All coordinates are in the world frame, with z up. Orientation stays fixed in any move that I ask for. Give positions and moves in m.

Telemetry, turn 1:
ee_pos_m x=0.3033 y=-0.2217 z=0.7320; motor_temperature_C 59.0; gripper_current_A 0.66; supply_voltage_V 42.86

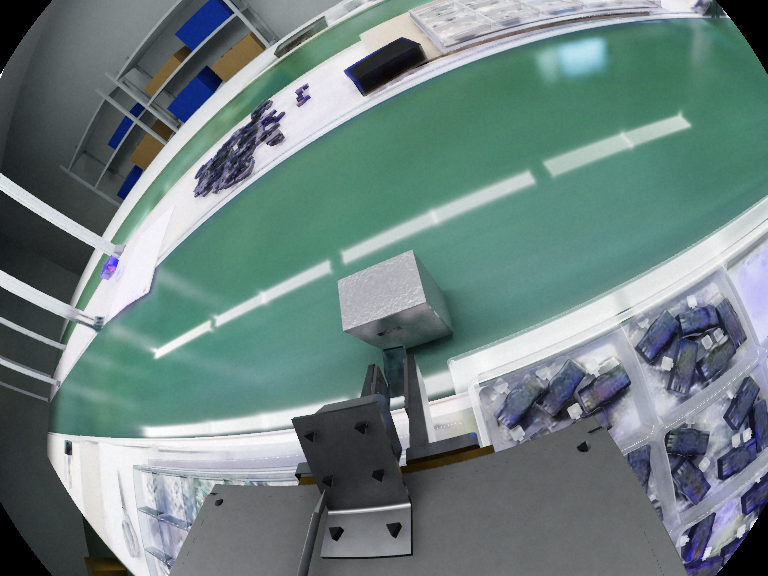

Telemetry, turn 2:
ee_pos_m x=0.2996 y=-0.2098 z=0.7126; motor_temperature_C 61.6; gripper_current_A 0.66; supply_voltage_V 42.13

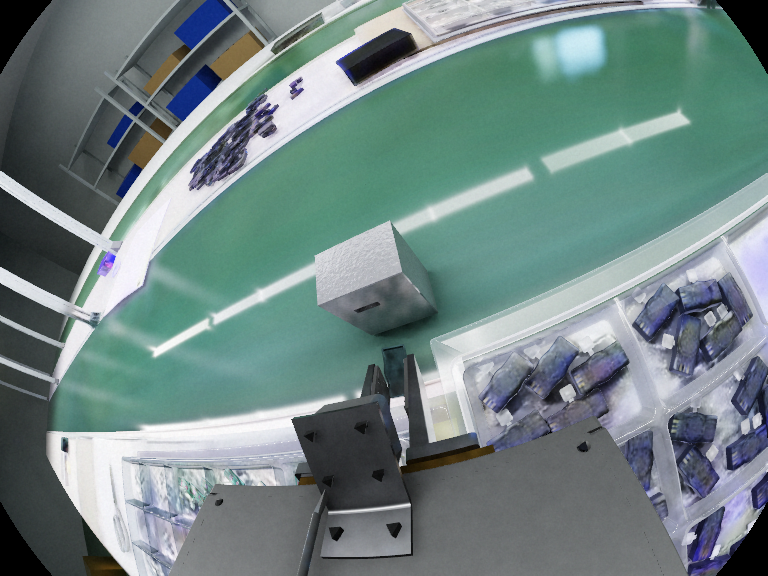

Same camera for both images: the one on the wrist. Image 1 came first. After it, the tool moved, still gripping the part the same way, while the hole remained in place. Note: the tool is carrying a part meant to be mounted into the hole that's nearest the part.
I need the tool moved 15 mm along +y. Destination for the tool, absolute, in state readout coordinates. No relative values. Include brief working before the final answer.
Now at x=0.2996 y=-0.2098 z=0.7126
Move by x=0.0000 y=0.0150 z=0.0000
x: 0.2996 + 0.0000 = 0.2996
y: -0.2098 + 0.0150 = -0.1948
z: 0.7126 + 0.0000 = 0.7126
So: x=0.2996 y=-0.1948 z=0.7126
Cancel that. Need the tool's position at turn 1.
x=0.3033 y=-0.2217 z=0.7320
